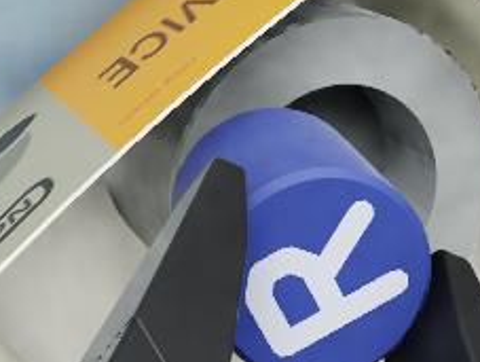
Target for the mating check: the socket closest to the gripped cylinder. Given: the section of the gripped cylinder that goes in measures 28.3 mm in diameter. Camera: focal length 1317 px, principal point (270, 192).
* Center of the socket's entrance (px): (340, 191)
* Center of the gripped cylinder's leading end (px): (268, 203)
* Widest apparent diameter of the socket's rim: 217 px
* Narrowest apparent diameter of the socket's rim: 190 px
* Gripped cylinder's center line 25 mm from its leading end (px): (313, 270)
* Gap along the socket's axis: 6 mm
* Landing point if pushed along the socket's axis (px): (254, 192)
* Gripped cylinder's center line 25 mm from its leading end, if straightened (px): (342, 258)
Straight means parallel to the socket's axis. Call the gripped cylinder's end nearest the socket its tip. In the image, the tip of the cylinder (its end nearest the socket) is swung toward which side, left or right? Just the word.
right
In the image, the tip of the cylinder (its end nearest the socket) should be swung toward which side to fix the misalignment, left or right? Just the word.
left
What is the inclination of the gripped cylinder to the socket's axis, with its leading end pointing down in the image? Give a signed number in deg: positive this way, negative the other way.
-3
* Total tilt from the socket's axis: 9°
